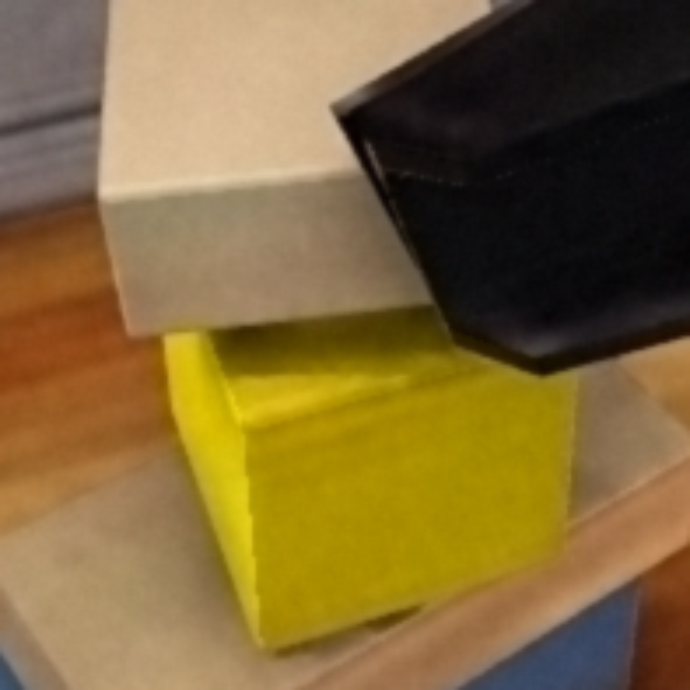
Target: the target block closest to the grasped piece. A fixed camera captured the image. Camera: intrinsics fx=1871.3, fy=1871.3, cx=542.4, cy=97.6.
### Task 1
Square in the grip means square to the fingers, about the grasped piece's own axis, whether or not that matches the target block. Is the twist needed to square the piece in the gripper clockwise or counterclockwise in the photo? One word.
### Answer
counterclockwise
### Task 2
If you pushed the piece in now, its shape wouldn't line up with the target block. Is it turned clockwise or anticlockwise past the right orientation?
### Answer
It's turned clockwise past it.
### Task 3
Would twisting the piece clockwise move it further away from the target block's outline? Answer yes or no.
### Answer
Yes
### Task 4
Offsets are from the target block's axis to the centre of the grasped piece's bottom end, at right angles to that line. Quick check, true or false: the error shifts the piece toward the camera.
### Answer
False
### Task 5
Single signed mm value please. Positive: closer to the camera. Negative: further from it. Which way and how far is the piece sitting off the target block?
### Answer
-1.0
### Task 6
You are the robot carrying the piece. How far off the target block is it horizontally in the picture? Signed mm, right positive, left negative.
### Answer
-2.6 mm
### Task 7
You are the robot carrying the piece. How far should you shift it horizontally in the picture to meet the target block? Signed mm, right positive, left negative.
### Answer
+2.6 mm
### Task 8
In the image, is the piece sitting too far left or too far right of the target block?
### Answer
Left
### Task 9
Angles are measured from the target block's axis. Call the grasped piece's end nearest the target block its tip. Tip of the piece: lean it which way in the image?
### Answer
Left
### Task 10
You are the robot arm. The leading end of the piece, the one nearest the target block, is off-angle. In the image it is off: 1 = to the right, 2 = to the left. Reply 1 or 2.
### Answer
1
